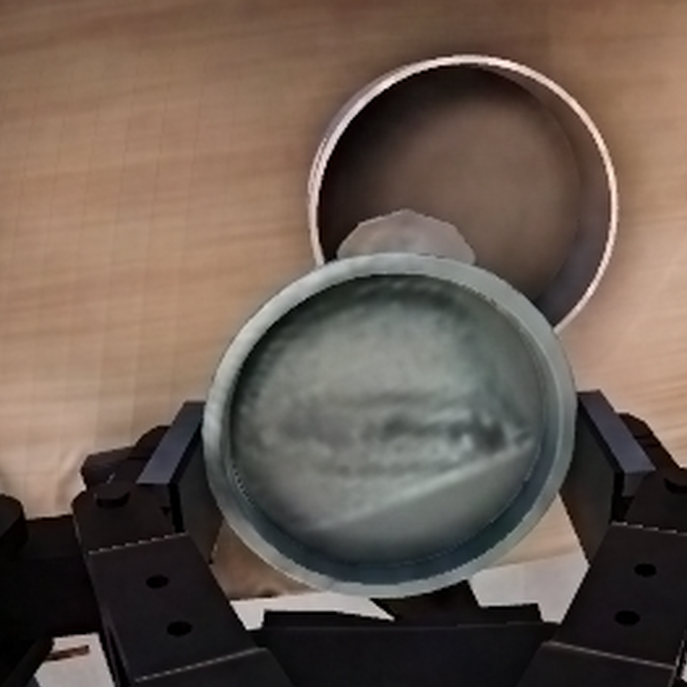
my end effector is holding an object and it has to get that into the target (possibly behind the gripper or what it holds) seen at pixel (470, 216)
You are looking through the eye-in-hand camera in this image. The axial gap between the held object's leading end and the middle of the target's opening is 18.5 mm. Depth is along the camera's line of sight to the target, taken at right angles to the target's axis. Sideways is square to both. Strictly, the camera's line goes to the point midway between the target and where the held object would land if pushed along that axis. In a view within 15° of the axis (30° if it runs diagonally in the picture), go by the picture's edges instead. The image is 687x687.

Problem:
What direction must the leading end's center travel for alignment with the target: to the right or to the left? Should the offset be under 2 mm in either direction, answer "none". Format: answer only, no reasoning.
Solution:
Right

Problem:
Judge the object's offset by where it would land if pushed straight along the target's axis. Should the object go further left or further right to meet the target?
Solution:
right

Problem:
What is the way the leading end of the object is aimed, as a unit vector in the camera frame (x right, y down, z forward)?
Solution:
[-0.05, -0.18, 0.98]

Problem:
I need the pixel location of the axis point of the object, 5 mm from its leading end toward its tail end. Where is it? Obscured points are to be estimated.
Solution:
(393, 434)

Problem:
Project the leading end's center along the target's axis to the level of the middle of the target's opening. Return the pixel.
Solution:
(378, 386)

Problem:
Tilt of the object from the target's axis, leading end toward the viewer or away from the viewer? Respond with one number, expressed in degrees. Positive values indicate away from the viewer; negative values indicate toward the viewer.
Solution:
1

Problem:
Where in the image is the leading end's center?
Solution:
(389, 423)

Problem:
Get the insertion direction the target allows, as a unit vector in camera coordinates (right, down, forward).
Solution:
[-0.04, -0.19, 0.98]

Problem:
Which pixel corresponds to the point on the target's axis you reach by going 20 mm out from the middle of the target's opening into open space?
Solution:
(495, 235)

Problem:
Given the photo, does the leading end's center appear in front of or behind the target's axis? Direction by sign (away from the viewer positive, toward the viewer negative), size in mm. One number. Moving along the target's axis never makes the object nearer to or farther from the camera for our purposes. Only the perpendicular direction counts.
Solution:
20.2

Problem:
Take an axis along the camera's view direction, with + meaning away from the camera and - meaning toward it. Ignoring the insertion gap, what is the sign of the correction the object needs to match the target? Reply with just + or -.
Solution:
-
